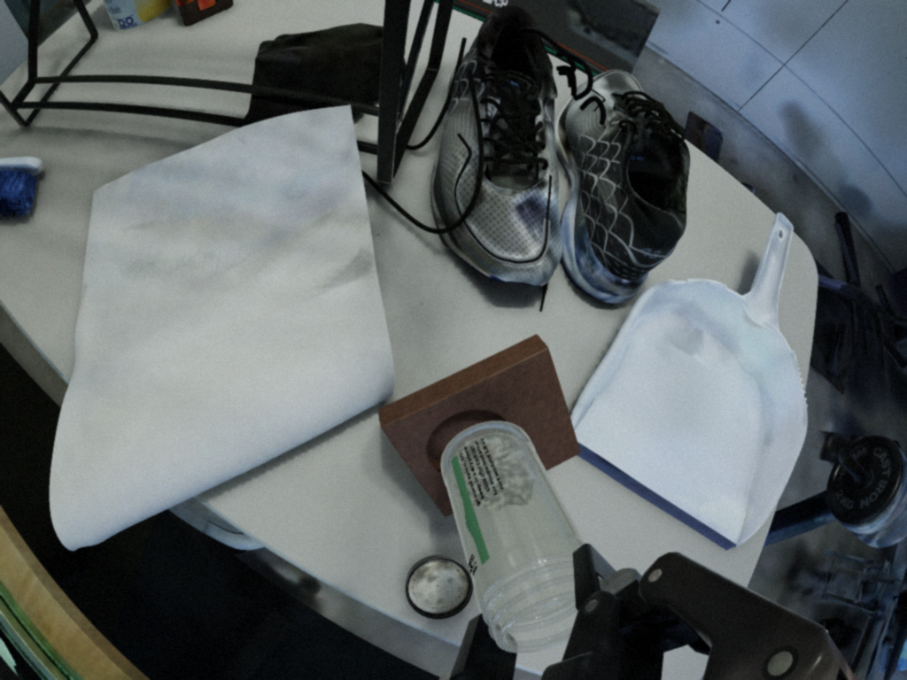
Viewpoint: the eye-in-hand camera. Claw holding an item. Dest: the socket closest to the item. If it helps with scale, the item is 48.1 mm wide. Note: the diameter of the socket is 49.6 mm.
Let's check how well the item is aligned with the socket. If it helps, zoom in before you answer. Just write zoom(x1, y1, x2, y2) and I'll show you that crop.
zoom(350, 300, 730, 680)
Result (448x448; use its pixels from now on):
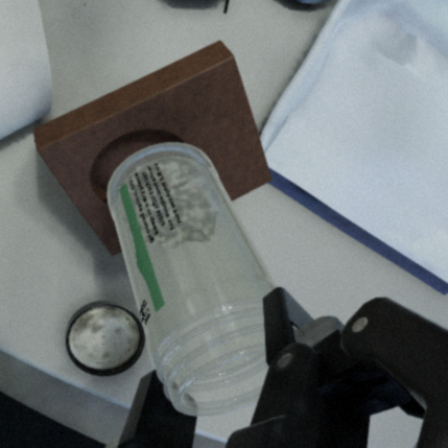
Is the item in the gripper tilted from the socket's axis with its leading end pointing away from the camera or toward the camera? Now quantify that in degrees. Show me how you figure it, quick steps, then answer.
Leading end at (160, 185)
50 mm back along its center line: (195, 270)
If it were straight, that would be at (197, 272)
The difference has a component of 2.7 px toward the camera
At about 1.51 px/mm, that's 2.7 / 1.51 = 1.8 mm
Its rear end leans asin(1.8 / 50) = 2° that way, so its leading end points away from the camera
Answer: Away, 2°
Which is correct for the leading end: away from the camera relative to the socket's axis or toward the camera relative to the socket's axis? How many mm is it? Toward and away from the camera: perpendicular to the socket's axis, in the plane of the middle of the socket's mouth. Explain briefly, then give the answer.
Leading end at (160, 185), socket at (141, 171)
Gap along the axis ≈ 21.3 mm
Pushed straight in, it lands at (148, 155)
Its miss has a component of 12.2 px toward the camera
Scale that way ≈ 1.56 px/mm
Offset = 12.2 / 1.56 = 7.8 mm
Answer: Toward, 7.8 mm
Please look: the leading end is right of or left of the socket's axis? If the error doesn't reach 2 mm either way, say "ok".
Right
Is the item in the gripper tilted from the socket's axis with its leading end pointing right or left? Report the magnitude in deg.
Right, 1°
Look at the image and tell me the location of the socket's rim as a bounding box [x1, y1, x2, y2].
[89, 129, 190, 208]
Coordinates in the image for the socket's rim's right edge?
(189, 151)
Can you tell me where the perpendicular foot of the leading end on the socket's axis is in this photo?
(152, 201)
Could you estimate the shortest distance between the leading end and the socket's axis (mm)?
9.8 mm
